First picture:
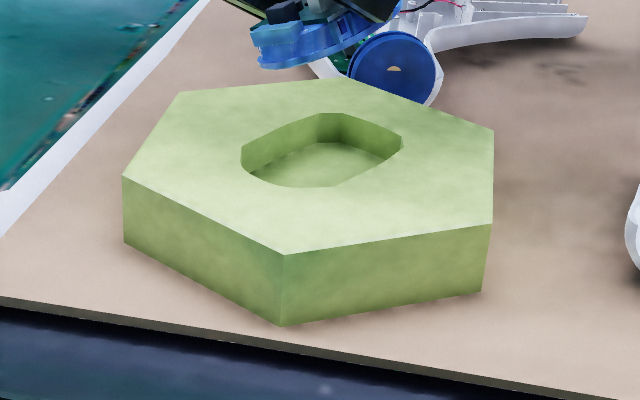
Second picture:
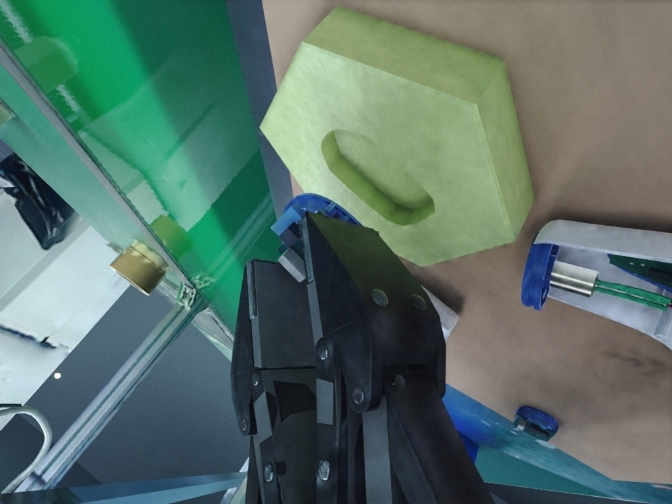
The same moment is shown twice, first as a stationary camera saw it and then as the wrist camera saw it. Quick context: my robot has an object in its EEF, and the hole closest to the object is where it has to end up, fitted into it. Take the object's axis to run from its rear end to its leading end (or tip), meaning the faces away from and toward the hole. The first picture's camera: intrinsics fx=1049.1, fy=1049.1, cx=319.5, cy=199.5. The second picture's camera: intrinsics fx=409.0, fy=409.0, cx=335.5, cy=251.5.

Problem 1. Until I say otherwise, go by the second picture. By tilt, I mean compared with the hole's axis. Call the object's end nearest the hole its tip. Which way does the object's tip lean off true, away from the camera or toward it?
Away
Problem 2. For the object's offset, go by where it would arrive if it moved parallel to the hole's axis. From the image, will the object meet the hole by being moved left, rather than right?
Yes
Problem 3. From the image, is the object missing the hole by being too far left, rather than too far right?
No
